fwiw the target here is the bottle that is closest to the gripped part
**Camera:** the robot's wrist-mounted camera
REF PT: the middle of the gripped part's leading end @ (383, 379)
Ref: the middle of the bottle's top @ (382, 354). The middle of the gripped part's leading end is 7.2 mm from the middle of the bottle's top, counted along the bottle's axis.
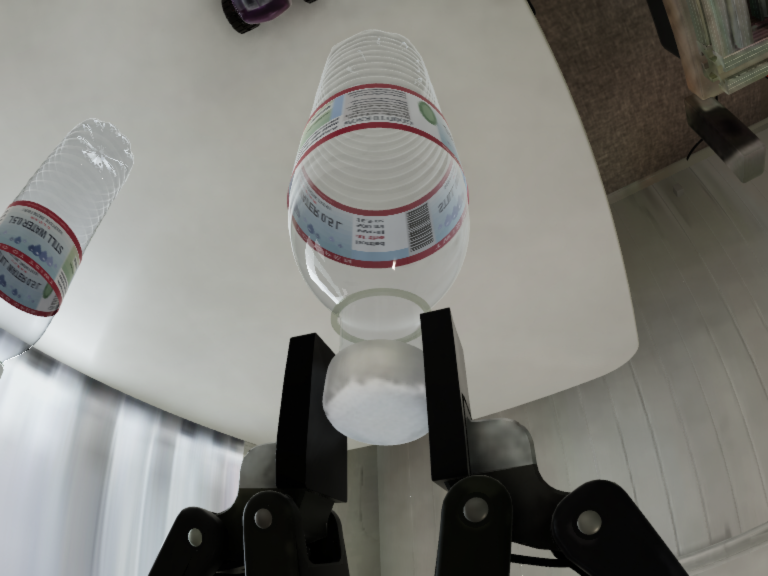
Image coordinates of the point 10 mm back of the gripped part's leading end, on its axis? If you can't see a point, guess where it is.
(381, 411)

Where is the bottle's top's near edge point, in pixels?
(381, 330)

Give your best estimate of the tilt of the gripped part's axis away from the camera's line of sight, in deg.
49°

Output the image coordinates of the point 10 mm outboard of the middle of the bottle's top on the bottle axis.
(384, 389)

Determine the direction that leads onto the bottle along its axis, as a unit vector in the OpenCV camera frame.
[-0.03, -0.78, 0.62]

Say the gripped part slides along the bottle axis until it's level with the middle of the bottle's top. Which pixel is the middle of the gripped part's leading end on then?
(383, 354)

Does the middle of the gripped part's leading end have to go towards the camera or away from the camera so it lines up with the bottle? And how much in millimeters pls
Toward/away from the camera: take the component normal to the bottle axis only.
towards, 0.1 mm

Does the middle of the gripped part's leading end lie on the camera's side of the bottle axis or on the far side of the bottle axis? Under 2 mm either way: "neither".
neither

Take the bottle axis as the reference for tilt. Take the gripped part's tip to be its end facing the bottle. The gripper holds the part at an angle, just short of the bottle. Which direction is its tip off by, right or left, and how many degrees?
Right, 5 degrees

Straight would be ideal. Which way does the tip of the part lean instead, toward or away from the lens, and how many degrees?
Away from the lens, 16°

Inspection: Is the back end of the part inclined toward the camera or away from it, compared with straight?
The back end is inclined 16° toward the camera.
